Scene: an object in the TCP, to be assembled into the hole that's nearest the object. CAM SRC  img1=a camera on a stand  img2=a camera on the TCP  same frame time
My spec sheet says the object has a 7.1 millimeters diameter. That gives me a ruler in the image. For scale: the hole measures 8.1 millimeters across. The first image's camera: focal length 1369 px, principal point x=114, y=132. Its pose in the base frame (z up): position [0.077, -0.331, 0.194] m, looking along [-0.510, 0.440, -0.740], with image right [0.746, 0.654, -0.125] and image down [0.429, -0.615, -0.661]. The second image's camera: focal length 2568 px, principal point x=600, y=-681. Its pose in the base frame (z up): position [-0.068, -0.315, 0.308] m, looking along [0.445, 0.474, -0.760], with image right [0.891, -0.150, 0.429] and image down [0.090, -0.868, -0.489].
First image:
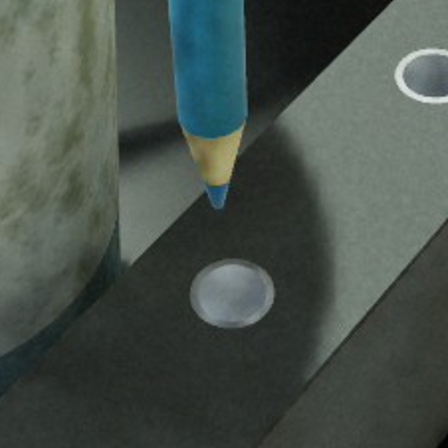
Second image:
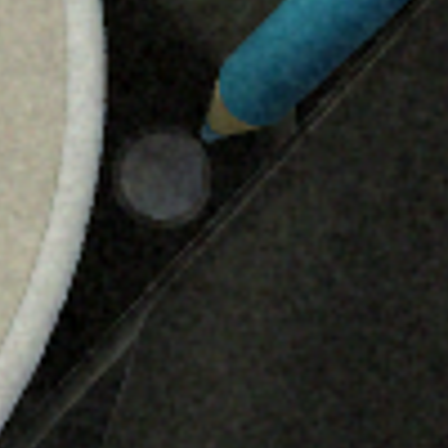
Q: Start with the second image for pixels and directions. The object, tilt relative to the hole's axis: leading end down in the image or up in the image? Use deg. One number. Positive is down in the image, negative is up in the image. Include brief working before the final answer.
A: Leading end at x=206, y=135
30 mm back along its center line: x=316, y=27
If it were straight, that would be at x=318, y=46
The difference has a component of 18.0 px up in the image
At about 11.91 px/mm, that's 18.0 / 11.91 = 1.5 mm
Its tail end leans asin(1.5 / 30) = 3° that way, so its leading end points down in the image
Answer: 3
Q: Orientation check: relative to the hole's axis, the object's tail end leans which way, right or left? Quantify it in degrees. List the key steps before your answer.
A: Leading end at x=206, y=135
30 mm back along its center line: x=316, y=27
If it were straight, that would be at x=318, y=46
The difference has a component of 3.3 px left
At about 11.4 px/mm, that's 3.3 / 11.4 = 0.3 mm
Its tail end leans asin(0.3 / 30) = 1° that way, so its leading end points right
Answer: Left, 1°
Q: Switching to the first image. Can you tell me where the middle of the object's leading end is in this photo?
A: x=217, y=206
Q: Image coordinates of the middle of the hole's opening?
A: x=232, y=292
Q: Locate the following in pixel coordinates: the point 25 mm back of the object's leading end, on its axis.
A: x=208, y=38
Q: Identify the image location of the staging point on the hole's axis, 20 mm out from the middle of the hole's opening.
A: x=220, y=186
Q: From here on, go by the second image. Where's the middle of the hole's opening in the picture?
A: x=162, y=175
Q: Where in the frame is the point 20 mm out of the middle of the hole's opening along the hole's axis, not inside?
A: x=227, y=124
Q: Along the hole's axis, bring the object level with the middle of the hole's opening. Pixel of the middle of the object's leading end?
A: x=154, y=176
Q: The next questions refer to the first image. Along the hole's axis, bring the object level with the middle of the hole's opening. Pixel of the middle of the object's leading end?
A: x=227, y=289
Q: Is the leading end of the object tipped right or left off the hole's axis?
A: Left
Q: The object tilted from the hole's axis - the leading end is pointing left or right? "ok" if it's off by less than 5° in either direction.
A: ok
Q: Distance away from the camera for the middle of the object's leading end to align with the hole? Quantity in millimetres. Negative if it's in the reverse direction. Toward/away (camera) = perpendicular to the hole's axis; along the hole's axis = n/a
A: -0.5
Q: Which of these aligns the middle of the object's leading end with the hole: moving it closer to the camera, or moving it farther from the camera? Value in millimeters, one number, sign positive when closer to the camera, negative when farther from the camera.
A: 0.5
